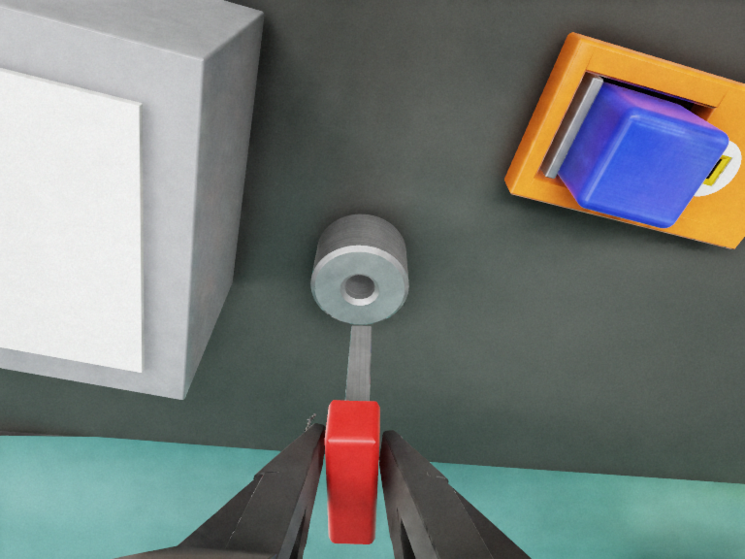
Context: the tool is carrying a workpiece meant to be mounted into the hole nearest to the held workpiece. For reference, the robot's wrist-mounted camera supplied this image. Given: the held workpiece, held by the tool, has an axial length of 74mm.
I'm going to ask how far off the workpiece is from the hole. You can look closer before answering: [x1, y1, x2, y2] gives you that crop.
[250, 240, 440, 430]
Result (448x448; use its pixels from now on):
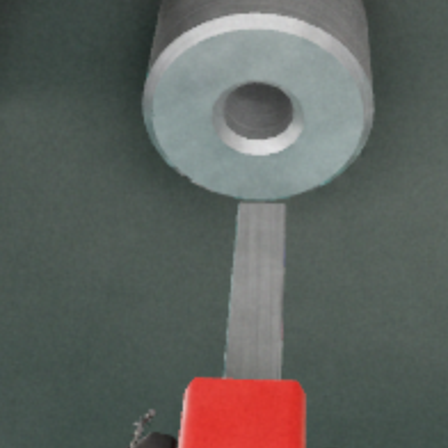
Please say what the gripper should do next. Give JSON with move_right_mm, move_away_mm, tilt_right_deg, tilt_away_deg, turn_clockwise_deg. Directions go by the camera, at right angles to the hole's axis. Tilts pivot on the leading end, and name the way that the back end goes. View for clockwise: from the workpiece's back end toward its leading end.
{"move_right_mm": -1.7, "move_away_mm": 0.4, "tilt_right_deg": 1, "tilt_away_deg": 4, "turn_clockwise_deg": 0}
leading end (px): [262, 220]
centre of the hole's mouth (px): [257, 118]
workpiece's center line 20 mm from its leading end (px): [257, 299]
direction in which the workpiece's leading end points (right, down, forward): [0.02, -0.52, 0.85]
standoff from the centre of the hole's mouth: 29.3 mm
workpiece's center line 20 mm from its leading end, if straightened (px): [258, 305]
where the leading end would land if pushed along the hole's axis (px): [266, 116]
